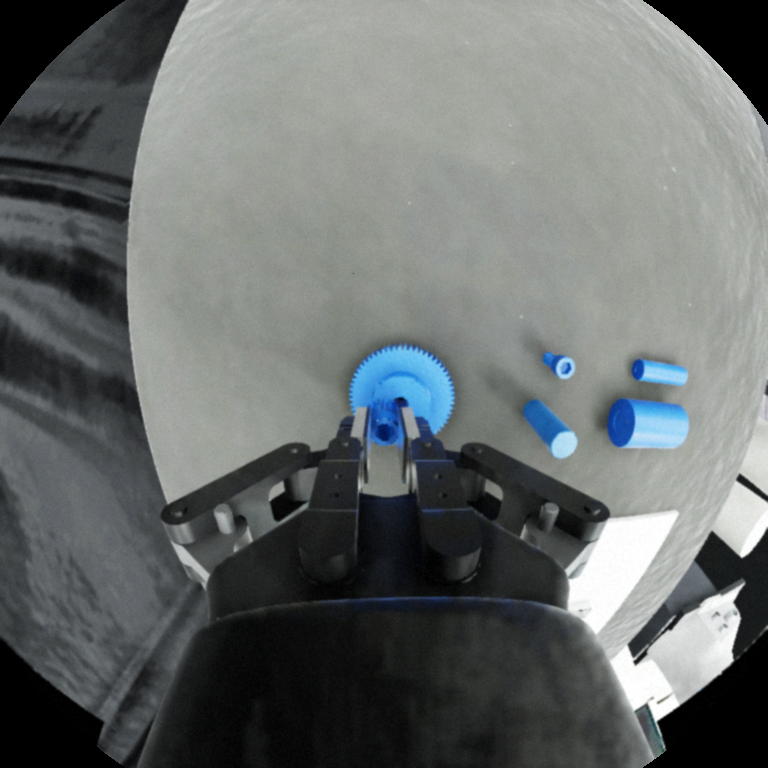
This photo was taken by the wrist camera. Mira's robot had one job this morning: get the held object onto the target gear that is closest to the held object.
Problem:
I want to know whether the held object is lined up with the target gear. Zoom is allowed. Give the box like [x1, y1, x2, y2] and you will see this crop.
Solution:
[300, 340, 480, 520]
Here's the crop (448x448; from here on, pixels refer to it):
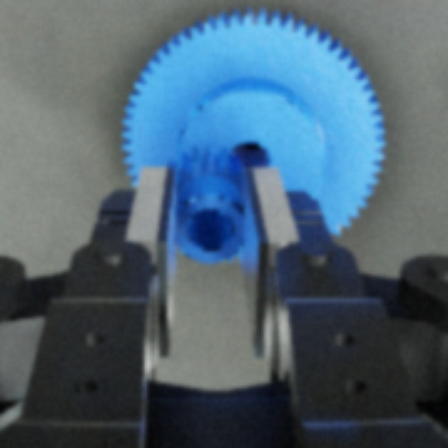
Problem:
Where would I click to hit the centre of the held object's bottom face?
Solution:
(207, 190)
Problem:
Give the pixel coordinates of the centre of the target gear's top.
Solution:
(249, 161)
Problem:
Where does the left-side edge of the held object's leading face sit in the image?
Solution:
(158, 182)
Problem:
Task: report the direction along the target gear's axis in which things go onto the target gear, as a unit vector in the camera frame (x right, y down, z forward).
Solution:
[0.10, -0.28, 0.96]
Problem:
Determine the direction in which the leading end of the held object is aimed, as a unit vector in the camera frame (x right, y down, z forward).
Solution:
[-0.03, -0.29, 0.96]
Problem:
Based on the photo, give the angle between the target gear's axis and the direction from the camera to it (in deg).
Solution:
20°
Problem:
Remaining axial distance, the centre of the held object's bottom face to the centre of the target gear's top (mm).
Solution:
3 mm
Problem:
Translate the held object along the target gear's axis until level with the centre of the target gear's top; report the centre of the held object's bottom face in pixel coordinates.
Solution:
(208, 186)
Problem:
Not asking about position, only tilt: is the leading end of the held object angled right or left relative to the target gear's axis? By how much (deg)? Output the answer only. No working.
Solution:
Left, 7°
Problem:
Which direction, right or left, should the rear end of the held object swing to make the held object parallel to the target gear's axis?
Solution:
Left
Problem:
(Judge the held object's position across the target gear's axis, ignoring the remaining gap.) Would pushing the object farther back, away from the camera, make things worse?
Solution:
Yes
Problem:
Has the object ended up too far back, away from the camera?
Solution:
Yes
